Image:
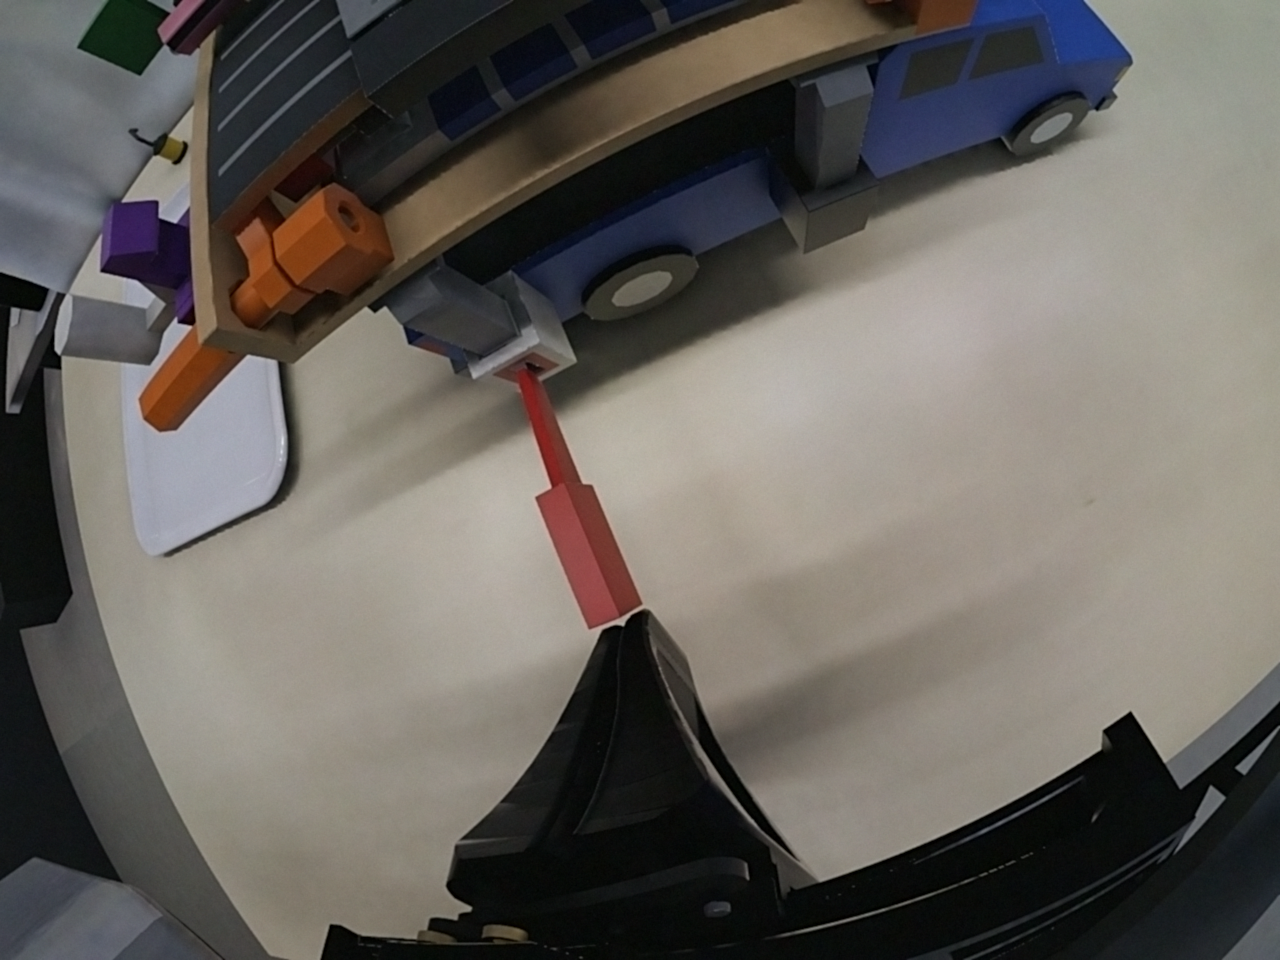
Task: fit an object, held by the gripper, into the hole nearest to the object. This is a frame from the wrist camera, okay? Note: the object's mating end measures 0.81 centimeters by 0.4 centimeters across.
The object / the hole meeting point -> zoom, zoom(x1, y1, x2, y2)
zoom(450, 310, 620, 480)
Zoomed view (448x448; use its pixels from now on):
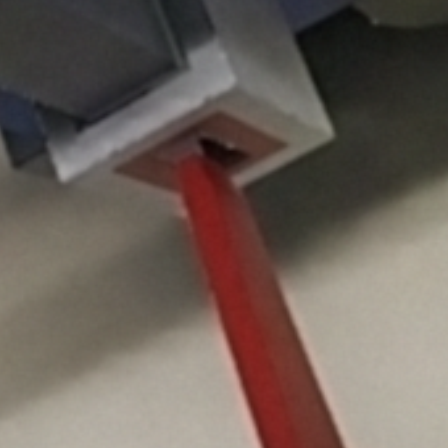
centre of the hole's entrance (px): (204, 156)
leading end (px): (198, 160)
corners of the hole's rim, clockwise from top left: (158, 156), (197, 135), (247, 156), (210, 175)
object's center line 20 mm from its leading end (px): (262, 325)
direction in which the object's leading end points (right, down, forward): [-0.39, -0.91, 0.16]
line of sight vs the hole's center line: 70.9 degrees
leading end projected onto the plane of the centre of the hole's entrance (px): (190, 140)

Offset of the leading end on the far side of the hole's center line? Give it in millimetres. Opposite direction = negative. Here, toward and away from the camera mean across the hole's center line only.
-6.4

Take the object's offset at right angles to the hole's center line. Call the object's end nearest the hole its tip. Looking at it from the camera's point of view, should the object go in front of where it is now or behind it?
behind

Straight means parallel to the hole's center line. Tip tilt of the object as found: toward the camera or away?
As found, the tip is tilted 5.1° away from the camera.

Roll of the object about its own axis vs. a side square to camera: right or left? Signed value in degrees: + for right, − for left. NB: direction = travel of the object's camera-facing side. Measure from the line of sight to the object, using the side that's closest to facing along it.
-22.2
